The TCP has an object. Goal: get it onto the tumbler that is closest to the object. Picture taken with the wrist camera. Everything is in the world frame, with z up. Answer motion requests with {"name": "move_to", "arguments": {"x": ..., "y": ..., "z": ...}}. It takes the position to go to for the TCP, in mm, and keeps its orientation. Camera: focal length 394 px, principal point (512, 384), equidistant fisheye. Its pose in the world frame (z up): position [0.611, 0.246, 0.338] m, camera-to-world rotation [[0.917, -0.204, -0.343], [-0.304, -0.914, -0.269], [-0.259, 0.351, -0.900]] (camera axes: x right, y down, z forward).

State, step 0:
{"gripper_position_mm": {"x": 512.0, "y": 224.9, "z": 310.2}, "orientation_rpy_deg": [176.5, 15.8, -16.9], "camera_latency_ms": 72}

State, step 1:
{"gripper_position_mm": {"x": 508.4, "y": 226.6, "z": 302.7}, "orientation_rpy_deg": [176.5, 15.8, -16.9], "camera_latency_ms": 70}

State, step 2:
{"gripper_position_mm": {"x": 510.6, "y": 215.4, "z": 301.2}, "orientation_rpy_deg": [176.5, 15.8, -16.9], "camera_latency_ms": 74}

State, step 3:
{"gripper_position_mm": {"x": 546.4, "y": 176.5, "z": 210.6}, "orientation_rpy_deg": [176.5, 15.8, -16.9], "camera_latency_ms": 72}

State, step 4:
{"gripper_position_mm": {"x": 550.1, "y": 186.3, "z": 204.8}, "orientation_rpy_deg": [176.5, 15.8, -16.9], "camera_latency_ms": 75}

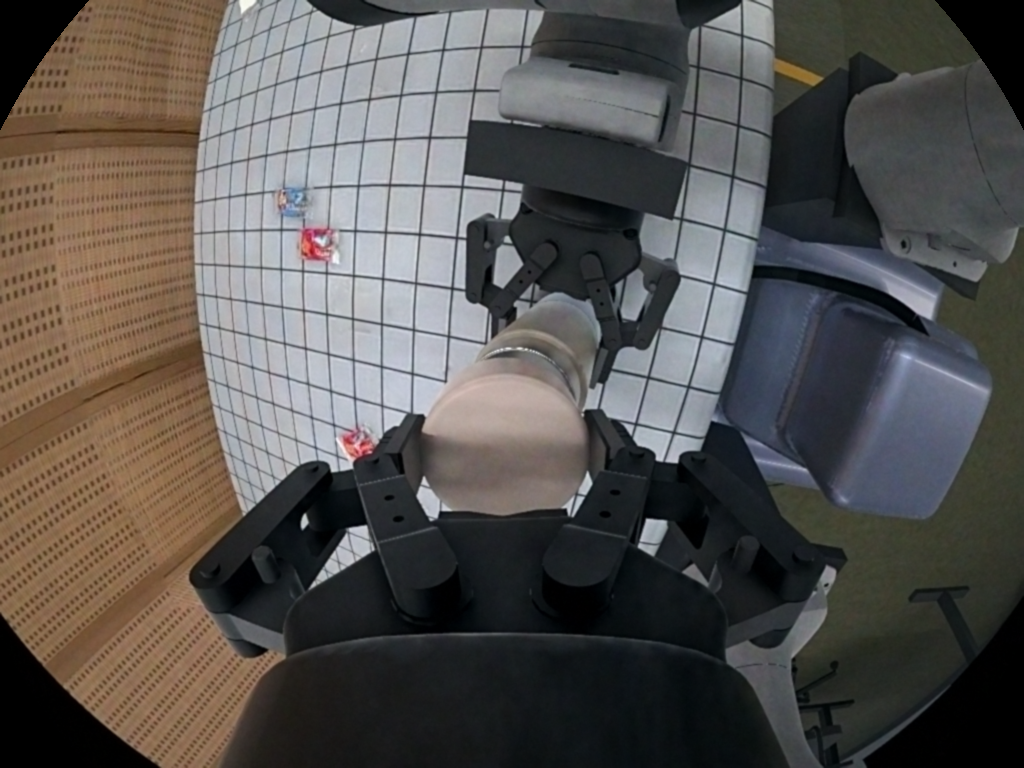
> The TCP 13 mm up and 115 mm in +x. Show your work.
Now at {"x": 550.1, "y": 186.3, "z": 204.8}
Move by {"x": 115.0, "y": 0.0, "z": 13.0}
x: 550.1 + 115.0 = 665.1
y: 186.3 + 0.0 = 186.3
z: 204.8 + 13.0 = 217.8
Answer: {"name": "move_to", "arguments": {"x": 665.1, "y": 186.3, "z": 217.8}}

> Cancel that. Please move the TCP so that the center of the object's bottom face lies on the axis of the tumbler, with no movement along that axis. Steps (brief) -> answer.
Now at {"x": 550.1, "y": 186.3, "z": 204.8}
Move by {"x": -1.5, "y": 0.7, "z": 0.0}
x: 550.1 - 1.5 = 548.6
y: 186.3 + 0.7 = 187.0
z: 204.8 + 0.0 = 204.8
Answer: {"name": "move_to", "arguments": {"x": 548.6, "y": 187.0, "z": 204.8}}
